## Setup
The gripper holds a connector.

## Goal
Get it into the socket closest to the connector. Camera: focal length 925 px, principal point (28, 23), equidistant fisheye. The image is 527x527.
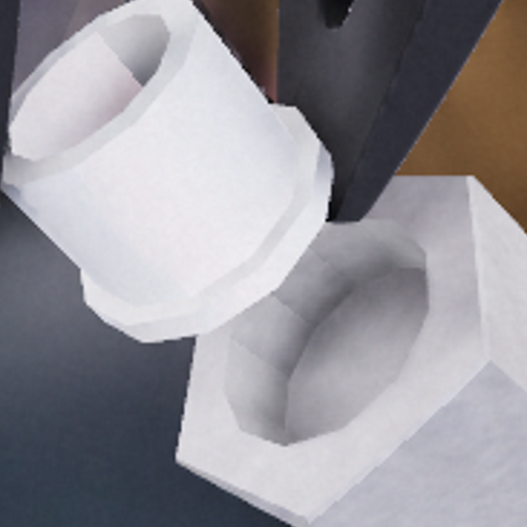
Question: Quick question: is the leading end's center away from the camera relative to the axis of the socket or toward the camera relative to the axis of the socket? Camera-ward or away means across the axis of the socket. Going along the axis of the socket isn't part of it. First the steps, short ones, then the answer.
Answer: Leading end at (209, 224), socket at (320, 326)
Gap along the axis ≈ 18.3 mm
Pushed straight in, it lands at (337, 324)
Its miss has a component of 11.2 px toward the camera
Scale that way ≈ 6.76 px/mm
Offset = 11.2 / 6.76 = 1.7 mm
Answer: Toward

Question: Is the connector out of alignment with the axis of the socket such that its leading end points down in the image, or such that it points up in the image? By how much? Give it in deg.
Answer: Down, 9°

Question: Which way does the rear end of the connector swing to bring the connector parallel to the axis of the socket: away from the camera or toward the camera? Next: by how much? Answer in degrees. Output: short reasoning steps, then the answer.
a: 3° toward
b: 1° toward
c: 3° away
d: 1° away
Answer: If it were straight, the connector would be seen about 58° from end-on
It's seen about 55° from end-on
Its rear end leans 58 - 55 = 3° toward the camera, so its leading end points away from the camera
Answer: c

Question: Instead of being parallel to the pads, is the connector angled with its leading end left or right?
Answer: Right
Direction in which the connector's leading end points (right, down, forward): [0.62, 0.72, 0.31]
